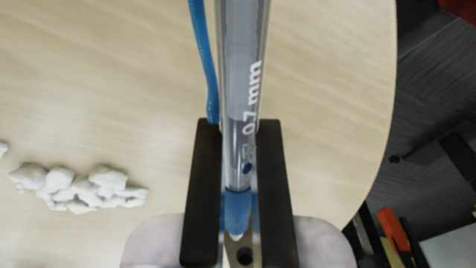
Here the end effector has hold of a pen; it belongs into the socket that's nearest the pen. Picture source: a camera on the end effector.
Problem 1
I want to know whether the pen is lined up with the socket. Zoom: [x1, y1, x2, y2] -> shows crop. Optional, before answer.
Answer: [180, 168, 280, 268]
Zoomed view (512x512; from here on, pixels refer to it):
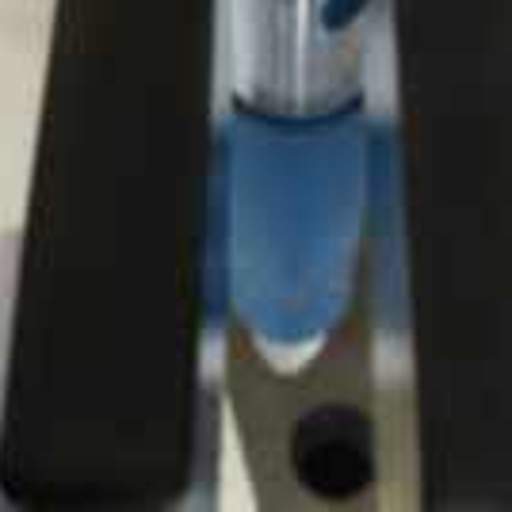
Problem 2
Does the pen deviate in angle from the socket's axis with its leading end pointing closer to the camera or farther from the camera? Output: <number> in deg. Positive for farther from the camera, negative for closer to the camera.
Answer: +1
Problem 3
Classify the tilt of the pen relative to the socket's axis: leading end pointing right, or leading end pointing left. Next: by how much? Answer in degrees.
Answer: left, 3 degrees
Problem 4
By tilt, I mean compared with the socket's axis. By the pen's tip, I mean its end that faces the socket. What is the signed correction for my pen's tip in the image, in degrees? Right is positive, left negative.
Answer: 3°
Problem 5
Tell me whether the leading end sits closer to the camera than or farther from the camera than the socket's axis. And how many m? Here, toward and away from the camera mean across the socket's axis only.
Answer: farther, 0.0059 m
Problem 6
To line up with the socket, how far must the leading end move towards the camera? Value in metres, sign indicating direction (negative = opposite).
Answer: +0.0059
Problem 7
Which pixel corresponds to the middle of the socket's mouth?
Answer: (334,449)
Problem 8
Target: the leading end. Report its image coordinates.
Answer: (287,355)
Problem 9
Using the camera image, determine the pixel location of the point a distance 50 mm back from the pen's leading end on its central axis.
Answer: (289,107)
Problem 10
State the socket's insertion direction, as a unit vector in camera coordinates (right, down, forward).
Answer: [0.05, 0.66, 0.75]
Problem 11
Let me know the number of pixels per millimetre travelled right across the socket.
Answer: 9.6
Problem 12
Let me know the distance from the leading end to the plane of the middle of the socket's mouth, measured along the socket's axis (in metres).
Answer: 0.0124 m
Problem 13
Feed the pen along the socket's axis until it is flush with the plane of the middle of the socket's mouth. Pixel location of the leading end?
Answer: (294,396)
